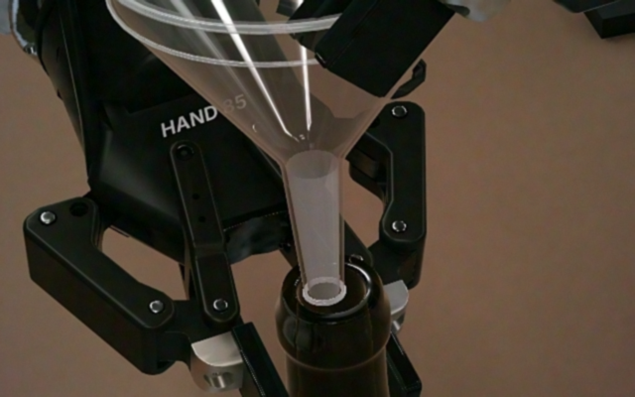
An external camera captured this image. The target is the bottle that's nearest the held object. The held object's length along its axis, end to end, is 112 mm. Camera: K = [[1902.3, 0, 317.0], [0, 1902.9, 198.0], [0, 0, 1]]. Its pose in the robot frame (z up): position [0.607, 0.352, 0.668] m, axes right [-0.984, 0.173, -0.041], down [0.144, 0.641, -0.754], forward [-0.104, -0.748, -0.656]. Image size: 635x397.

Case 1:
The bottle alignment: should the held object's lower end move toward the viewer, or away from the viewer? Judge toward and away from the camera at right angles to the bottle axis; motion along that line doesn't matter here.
away

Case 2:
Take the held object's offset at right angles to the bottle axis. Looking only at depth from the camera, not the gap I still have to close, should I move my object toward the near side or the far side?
Toward the far side.

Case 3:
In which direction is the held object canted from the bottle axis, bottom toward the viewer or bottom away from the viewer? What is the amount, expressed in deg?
toward, 7 deg

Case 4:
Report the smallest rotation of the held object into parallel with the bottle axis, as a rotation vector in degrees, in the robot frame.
[-8, -1, 0]

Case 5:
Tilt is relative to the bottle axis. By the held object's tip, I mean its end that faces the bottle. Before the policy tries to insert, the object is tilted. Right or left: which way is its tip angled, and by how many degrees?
Right, 2 degrees

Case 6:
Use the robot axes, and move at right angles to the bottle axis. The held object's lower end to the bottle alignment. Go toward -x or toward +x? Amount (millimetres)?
-x, 2.8 mm

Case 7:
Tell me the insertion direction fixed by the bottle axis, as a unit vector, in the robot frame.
[0.00, 0.00, -1.00]
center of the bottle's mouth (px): [331, 287]
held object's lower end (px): [324, 293]
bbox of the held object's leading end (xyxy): [302, 280, 346, 307]
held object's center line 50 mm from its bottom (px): [309, 140]
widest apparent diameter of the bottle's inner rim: 72 px
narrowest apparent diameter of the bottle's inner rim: 49 px
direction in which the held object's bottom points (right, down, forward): [0.08, 0.83, 0.55]
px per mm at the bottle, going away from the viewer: 2.5
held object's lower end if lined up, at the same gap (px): [330, 277]
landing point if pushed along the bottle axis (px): [325, 303]
